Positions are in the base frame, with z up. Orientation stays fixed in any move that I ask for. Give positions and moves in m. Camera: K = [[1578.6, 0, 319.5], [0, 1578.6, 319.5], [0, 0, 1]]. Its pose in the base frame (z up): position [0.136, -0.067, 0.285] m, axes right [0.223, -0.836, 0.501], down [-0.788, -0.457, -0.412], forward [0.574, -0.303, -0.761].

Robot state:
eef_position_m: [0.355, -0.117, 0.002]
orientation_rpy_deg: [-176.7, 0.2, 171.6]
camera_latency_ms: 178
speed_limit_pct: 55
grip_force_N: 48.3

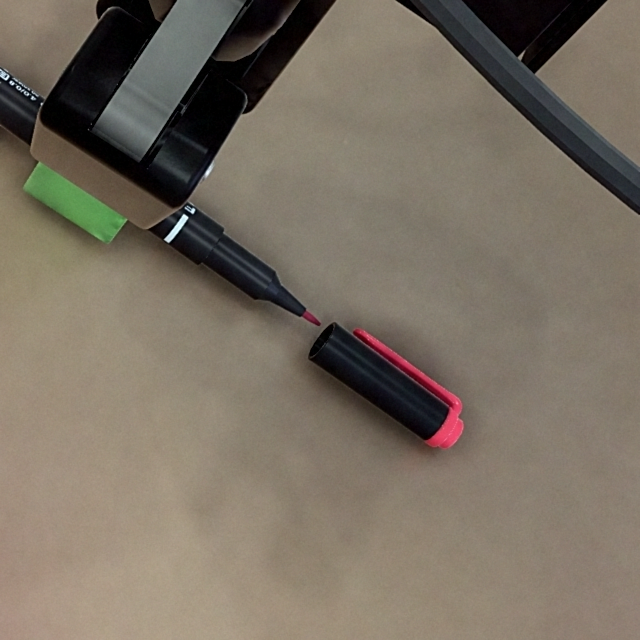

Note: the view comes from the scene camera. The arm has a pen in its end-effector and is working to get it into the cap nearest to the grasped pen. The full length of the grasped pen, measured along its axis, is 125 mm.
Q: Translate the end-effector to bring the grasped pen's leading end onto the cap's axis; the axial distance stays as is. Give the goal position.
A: [0.351, -0.116, 0.002]
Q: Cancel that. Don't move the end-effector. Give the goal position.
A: [0.355, -0.117, 0.002]
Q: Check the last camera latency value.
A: 178 ms
